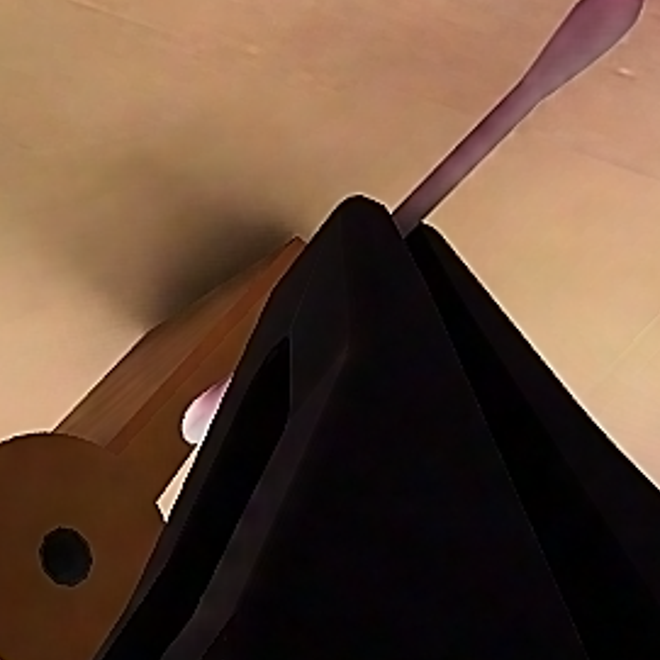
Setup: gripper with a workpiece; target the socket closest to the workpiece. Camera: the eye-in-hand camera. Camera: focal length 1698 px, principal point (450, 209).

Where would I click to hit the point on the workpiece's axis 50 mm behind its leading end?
(465, 156)
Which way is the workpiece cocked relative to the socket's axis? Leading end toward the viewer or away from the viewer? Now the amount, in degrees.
Away, 3°
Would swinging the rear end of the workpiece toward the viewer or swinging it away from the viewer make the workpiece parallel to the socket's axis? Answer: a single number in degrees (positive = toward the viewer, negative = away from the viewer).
-3
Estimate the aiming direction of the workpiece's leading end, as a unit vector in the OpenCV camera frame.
[-0.54, 0.53, 0.65]
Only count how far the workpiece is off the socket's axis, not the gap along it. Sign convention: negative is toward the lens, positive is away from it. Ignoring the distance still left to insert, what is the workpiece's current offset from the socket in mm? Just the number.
7.2
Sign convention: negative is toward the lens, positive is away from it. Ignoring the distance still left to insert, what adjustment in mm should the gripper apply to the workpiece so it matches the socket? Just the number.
-7.2
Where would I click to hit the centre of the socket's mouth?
(66, 556)
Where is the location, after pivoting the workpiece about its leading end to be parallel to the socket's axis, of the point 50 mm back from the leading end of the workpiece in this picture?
(543, 241)
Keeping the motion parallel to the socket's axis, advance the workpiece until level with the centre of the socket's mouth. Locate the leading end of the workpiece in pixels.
(96, 487)
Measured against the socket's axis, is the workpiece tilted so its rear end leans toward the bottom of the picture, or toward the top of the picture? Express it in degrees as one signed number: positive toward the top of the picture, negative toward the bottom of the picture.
10
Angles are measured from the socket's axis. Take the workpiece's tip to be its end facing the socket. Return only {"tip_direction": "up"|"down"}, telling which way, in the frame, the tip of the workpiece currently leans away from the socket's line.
{"tip_direction": "down"}
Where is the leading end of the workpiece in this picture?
(191, 435)
